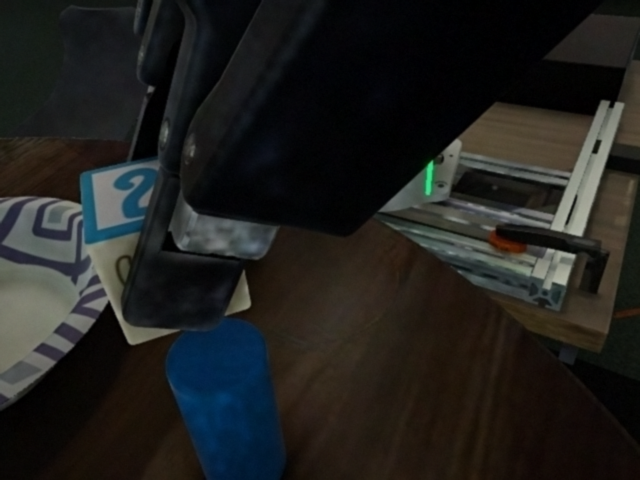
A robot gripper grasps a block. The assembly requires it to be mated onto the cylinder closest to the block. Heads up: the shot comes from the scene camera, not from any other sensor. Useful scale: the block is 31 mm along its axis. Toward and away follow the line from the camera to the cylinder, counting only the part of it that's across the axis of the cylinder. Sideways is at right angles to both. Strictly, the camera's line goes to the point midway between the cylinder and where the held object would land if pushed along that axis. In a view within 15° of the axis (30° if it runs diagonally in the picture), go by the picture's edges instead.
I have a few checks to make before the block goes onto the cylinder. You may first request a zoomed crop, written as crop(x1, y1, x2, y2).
crop(30, 120, 390, 480)
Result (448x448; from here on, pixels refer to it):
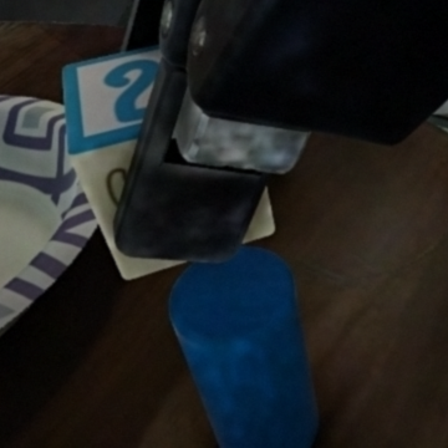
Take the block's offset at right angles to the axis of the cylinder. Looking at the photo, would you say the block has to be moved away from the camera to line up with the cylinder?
No
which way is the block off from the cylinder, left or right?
left
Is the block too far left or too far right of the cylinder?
left
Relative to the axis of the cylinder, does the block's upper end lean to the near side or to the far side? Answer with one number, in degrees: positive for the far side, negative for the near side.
0
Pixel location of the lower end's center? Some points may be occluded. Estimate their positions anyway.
(189, 209)
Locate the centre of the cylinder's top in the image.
(231, 290)
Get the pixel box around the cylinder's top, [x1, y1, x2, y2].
[168, 244, 293, 343]
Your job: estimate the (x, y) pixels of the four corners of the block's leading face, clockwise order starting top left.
(109, 186), (240, 148), (277, 235), (124, 286)
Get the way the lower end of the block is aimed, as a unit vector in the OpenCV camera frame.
[0.07, 0.78, 0.63]
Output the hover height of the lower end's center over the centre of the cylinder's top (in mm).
26
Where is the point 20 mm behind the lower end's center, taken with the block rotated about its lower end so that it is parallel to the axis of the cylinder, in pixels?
(165, 132)
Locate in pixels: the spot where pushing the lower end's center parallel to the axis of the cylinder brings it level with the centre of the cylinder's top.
(213, 289)
